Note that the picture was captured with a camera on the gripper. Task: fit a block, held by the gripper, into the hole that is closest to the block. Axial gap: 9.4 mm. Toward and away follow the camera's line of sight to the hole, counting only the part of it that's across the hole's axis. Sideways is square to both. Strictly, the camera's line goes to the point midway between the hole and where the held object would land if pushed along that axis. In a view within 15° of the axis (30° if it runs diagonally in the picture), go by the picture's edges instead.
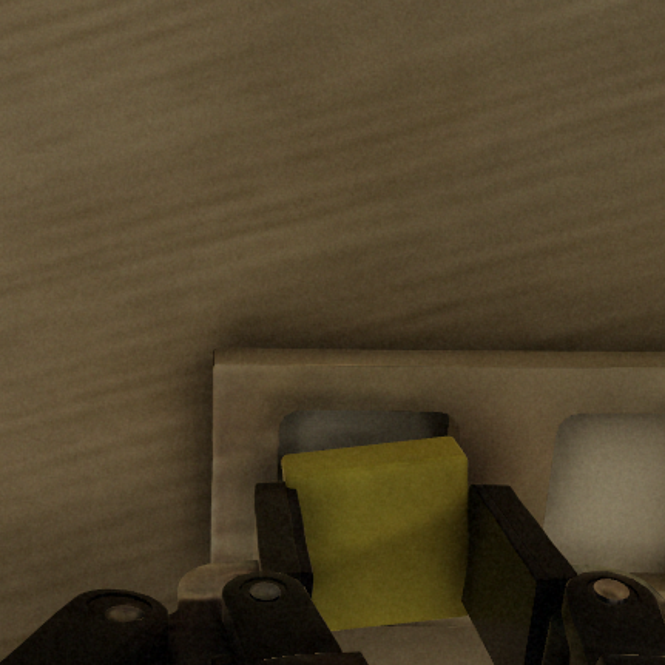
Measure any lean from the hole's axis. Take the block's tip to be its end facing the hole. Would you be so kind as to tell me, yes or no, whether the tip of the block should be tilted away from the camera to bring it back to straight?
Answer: Yes

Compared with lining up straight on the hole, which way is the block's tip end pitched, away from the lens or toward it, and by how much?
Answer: Toward the lens, 3°
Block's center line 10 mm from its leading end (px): x=380, y=547
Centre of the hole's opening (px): x=363, y=502
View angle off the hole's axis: 23 degrees
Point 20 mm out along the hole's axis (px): x=379, y=545

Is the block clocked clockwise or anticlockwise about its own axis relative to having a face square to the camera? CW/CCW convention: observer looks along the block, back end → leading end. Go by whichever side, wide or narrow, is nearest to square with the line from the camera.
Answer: Clockwise
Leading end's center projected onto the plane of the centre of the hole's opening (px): x=364, y=504
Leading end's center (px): x=371, y=523
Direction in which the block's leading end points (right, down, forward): [-0.02, -0.39, 0.92]

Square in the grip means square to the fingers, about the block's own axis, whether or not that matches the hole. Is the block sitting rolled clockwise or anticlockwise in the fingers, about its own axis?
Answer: Anticlockwise

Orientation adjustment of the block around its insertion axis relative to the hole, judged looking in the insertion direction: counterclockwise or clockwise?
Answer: clockwise

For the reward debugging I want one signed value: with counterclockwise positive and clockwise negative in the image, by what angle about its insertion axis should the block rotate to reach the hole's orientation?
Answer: -7°

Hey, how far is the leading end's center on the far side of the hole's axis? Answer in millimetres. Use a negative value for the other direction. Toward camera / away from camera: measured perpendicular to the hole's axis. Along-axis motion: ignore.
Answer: +0.3

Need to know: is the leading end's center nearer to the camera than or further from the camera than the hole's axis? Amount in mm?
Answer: Further, 0.3 mm
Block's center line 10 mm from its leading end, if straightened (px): x=379, y=545
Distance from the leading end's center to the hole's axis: 0.3 mm
